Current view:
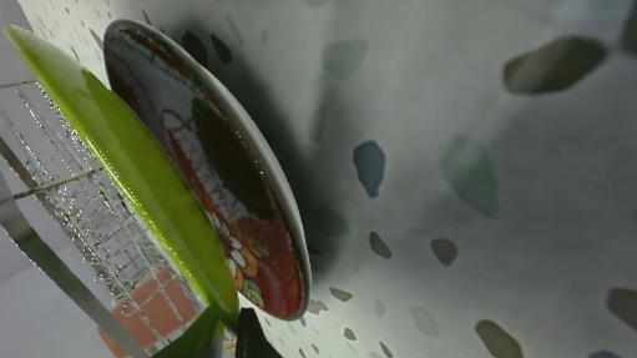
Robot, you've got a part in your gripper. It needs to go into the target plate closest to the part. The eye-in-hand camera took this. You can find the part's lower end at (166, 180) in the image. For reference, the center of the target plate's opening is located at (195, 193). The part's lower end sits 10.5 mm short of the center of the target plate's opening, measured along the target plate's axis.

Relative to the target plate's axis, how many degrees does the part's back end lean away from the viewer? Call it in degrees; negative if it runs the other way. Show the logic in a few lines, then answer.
If it were straight, the part would be seen about 78° from end-on
It's seen about 83° from end-on
Its back end leans 83 - 78 = 5° away from the viewer, so its leading end points toward the viewer
Answer: 5

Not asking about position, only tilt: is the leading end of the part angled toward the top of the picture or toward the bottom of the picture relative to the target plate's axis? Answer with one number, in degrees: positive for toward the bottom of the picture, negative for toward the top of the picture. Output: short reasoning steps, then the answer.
Leading end at (166, 180)
10 mm back along its center line: (148, 191)
If it were straight, that would be at (148, 190)
The difference has a component of 1.1 px toward the bottom of the picture
At about 2.23 px/mm, that's 1.1 / 2.23 = 0.5 mm
Its back end leans asin(0.5 / 10) = 3° that way, so its leading end points toward the top of the picture
Answer: -3
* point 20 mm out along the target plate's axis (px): (161, 214)
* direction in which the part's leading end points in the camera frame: [0.77, -0.58, 0.26]
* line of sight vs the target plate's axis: 75 deg
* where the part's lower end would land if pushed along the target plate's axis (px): (185, 169)
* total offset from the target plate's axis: 15.2 mm
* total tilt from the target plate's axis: 6 deg
